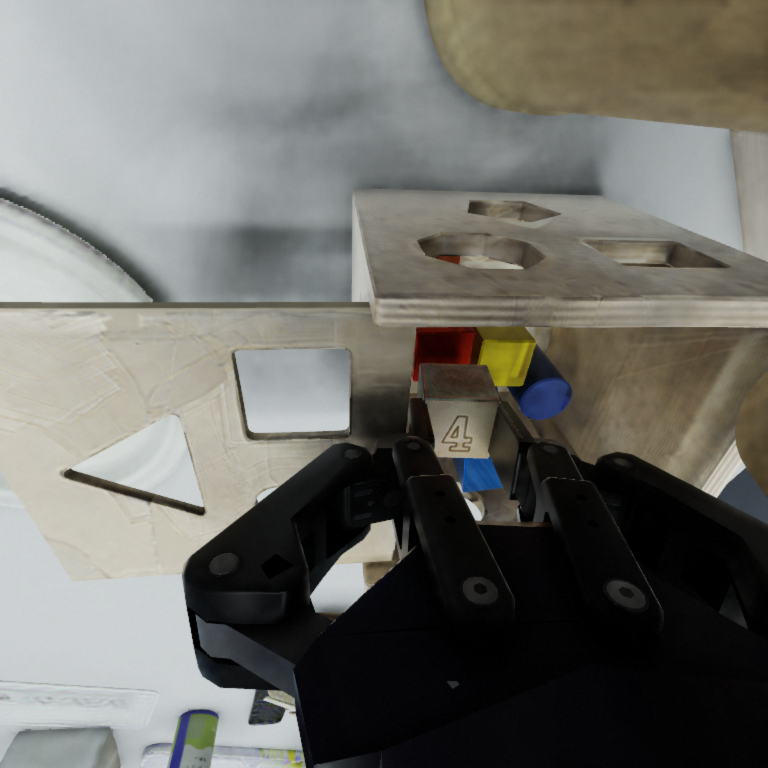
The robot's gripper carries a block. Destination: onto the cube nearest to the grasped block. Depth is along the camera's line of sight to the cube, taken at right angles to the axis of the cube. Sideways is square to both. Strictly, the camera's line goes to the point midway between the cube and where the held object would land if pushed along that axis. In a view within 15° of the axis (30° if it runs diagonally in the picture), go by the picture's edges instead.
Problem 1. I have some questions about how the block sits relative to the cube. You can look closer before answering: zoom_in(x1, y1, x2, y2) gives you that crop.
zoom_in(380, 330, 540, 490)
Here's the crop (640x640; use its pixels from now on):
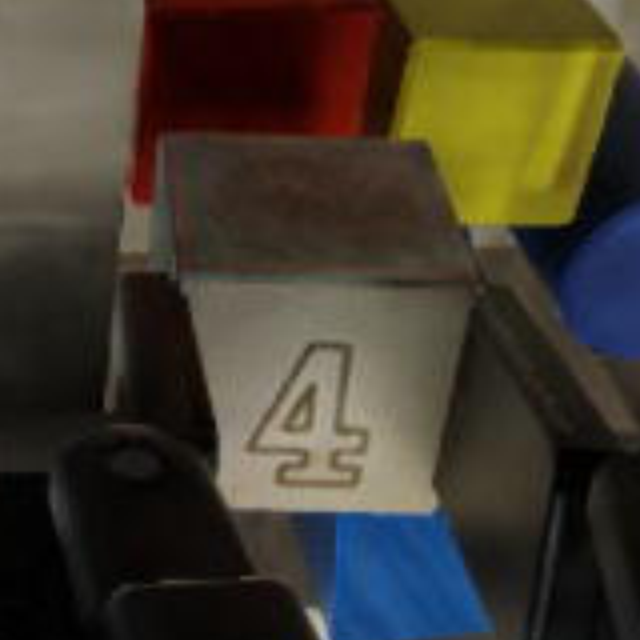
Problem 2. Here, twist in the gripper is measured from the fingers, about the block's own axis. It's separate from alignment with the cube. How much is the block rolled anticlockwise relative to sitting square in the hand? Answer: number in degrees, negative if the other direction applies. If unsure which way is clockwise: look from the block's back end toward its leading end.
0
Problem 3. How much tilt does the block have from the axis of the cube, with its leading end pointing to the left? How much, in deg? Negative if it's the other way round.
-5
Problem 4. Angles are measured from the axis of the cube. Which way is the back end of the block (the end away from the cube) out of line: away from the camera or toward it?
Toward it
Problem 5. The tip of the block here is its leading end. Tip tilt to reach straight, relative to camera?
5° toward the camera.
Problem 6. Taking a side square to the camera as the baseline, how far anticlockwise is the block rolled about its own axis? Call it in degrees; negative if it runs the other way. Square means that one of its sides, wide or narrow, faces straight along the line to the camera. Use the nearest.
-16
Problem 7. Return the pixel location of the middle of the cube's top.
(253, 111)
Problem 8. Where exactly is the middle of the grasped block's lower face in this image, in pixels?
(279, 245)
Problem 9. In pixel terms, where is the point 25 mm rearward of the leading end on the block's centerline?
(309, 384)
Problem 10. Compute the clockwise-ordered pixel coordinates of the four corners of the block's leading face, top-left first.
(158, 128), (429, 135), (390, 353), (140, 347)
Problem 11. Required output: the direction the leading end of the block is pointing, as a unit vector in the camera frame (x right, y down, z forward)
[0.01, -0.54, 0.84]
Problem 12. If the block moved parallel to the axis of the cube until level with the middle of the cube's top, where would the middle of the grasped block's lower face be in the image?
(230, 121)
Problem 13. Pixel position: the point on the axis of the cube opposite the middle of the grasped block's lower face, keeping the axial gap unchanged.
(304, 234)
